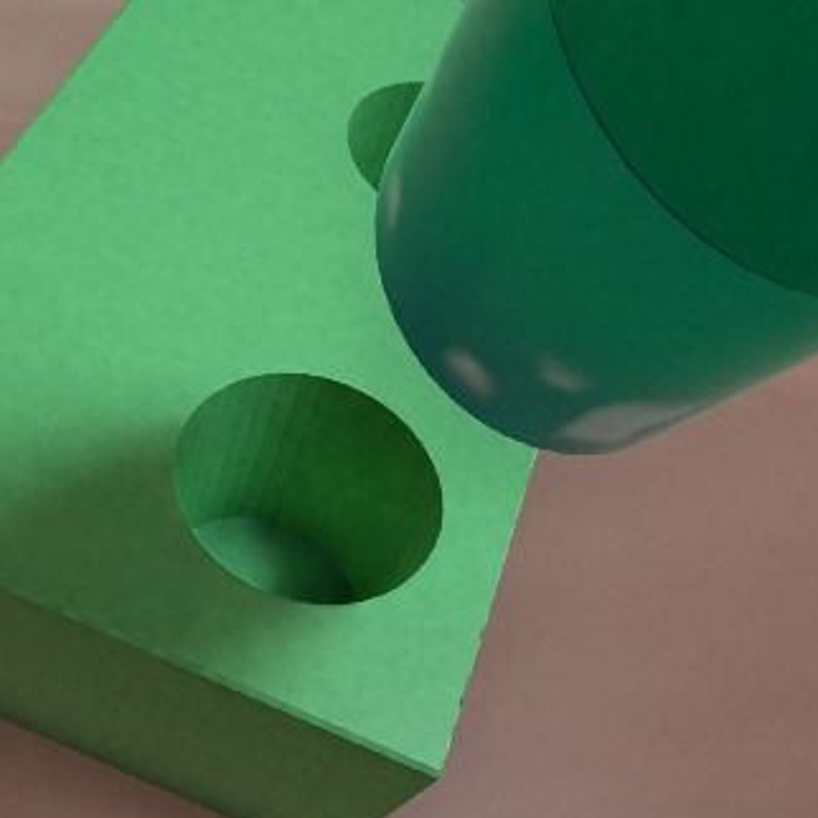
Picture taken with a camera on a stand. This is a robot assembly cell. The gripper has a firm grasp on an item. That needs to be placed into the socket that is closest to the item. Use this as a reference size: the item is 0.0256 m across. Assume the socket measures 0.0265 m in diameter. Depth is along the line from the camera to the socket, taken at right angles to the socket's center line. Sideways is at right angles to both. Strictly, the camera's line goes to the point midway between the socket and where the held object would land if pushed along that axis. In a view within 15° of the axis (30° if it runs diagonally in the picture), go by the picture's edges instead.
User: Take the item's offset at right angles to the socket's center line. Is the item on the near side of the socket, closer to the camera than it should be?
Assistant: Yes
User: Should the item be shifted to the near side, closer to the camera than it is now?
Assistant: No
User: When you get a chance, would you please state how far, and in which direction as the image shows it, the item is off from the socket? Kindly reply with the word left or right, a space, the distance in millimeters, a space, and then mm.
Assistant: right 8.5 mm
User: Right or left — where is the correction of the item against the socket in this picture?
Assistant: Left
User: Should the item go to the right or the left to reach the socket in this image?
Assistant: The left
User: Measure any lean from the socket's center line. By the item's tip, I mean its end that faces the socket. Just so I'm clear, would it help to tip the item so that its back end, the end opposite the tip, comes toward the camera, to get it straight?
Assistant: No
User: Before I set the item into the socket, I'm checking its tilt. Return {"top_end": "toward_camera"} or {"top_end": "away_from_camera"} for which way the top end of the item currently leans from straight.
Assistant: {"top_end": "toward_camera"}
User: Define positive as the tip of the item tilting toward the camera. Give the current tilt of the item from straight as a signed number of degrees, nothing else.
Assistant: -14
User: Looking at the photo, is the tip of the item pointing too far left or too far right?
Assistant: It's pointing too far left.
